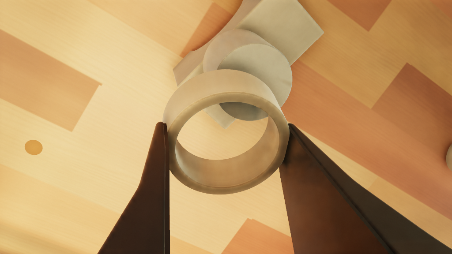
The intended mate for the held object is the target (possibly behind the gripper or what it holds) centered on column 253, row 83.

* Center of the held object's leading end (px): [221, 121]
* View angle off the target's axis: 22°
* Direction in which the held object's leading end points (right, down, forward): [-0.15, -0.55, 0.82]
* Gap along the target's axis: 7.0 mm
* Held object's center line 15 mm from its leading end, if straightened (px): [229, 139]
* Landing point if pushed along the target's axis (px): [217, 114]
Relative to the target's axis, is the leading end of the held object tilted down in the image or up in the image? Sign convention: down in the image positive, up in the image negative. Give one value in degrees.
-11
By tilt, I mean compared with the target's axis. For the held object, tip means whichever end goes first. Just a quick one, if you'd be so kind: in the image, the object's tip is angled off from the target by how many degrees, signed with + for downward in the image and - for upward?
-11°
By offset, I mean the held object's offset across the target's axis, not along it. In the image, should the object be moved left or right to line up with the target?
Right
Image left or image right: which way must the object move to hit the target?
Image right
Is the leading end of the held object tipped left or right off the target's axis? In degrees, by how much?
Right, 2°
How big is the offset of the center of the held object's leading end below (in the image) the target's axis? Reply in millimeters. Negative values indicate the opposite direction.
10.8
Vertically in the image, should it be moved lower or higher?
Higher
